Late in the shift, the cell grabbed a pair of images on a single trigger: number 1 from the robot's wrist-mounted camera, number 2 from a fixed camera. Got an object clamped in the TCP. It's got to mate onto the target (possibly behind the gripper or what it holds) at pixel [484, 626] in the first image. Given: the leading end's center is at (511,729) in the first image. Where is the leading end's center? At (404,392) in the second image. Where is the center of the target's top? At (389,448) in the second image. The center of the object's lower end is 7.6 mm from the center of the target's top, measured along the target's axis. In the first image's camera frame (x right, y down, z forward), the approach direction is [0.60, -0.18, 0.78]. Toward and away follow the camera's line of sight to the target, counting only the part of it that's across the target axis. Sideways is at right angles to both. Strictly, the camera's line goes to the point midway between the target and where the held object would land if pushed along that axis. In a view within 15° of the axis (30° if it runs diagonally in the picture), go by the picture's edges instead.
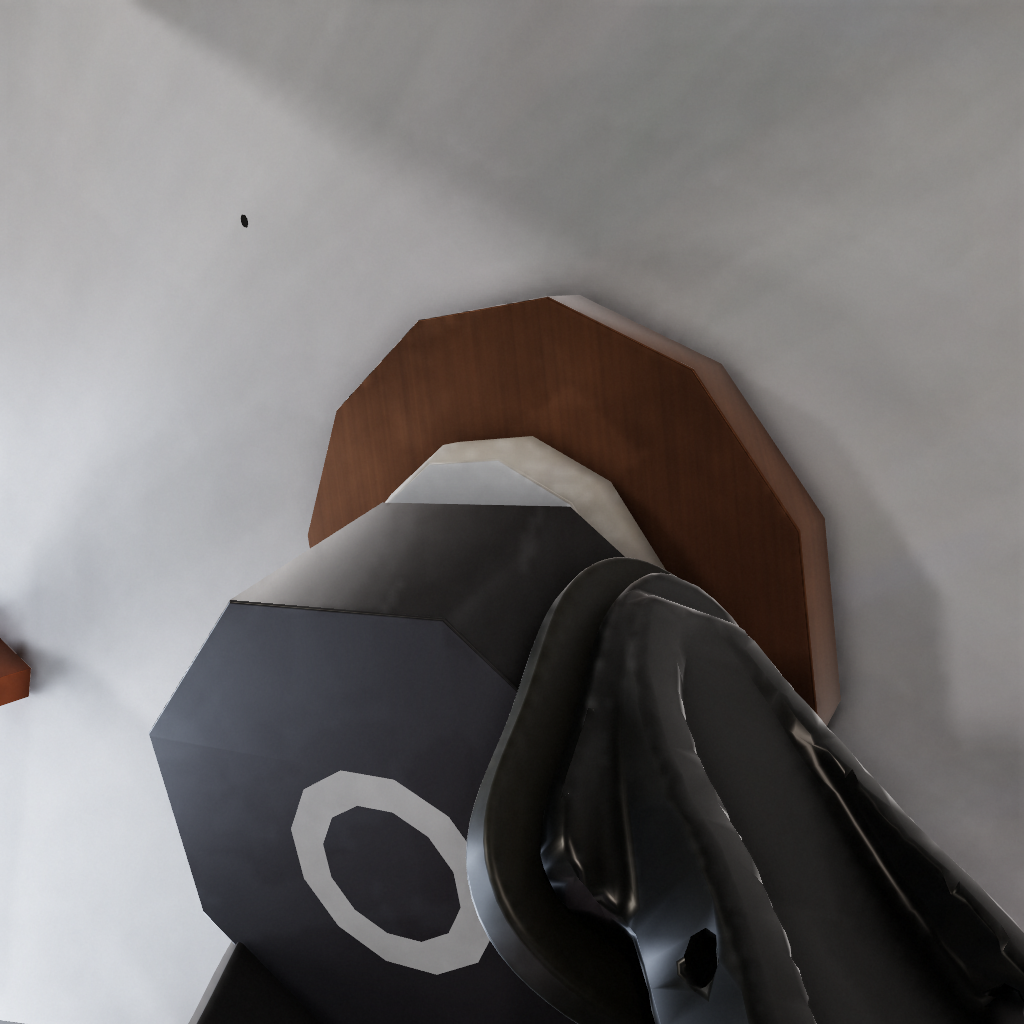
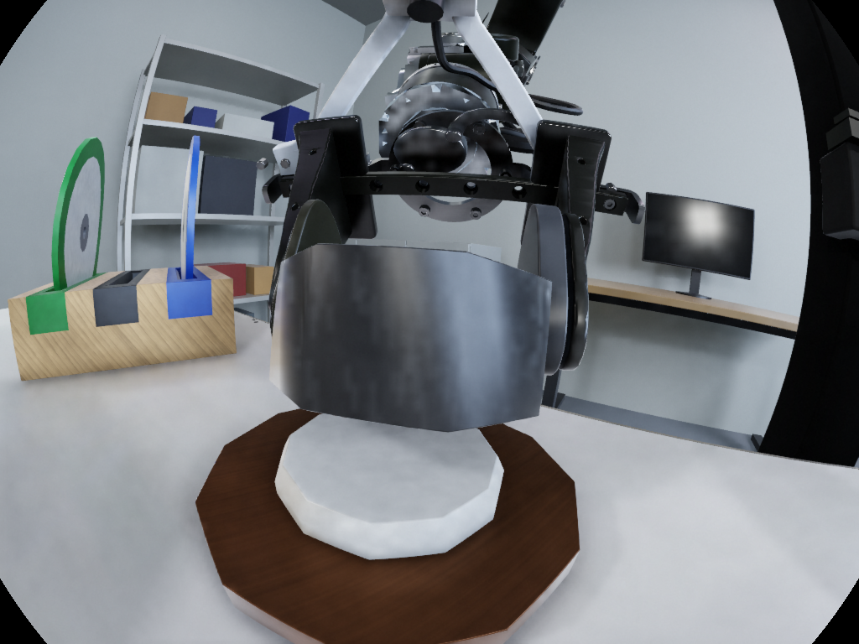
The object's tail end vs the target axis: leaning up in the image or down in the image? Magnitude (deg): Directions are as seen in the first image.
13.3° down

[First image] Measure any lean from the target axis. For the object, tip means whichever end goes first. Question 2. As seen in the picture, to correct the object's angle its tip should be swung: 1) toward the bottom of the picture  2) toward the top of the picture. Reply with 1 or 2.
1

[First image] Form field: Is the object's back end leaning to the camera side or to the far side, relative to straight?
The back end leans 3.5° to the camera side.

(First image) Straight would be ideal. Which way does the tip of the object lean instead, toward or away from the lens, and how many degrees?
Away from the lens, 3.5°

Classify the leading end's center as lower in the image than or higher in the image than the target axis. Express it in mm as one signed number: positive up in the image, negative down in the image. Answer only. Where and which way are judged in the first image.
-13.3

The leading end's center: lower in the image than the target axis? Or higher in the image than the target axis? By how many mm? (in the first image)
13.3 mm lower

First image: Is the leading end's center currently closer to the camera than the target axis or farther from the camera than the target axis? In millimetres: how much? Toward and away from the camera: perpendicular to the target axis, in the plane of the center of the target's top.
3.5 mm closer

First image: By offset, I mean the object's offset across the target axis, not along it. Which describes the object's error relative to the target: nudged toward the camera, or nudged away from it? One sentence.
It's nudged toward the camera.

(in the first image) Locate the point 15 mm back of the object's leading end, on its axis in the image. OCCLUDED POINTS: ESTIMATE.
(452,800)

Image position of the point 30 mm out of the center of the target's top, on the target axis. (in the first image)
(316,699)

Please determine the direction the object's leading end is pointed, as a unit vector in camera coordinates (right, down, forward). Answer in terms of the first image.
[0.45, -0.36, 0.82]

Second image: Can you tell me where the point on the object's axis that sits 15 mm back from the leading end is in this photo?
(410,330)

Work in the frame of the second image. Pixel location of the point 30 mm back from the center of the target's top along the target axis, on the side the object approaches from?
(394,310)

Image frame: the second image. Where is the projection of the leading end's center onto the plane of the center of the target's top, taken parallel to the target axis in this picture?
(403,419)

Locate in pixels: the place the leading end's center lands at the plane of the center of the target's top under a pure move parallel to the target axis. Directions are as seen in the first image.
(547,708)

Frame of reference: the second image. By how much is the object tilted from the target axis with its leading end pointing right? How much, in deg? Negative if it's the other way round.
-2.9

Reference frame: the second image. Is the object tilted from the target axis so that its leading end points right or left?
left
